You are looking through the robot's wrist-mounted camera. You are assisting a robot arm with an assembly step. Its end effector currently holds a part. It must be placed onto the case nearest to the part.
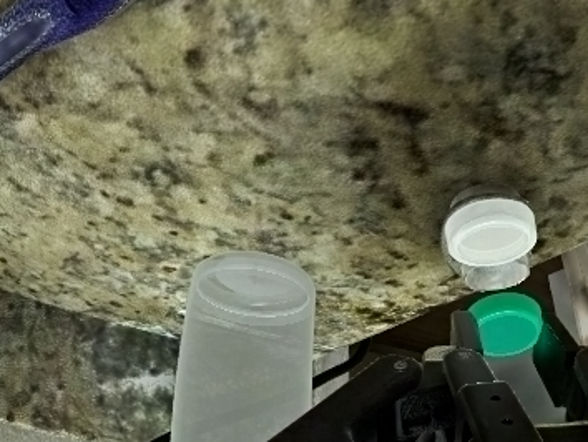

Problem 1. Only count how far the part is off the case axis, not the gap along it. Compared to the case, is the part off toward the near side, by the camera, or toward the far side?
Toward the far side, 3.8 mm.
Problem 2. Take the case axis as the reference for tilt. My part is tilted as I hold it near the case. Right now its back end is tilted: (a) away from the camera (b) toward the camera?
b
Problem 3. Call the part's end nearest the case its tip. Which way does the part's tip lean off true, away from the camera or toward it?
Away
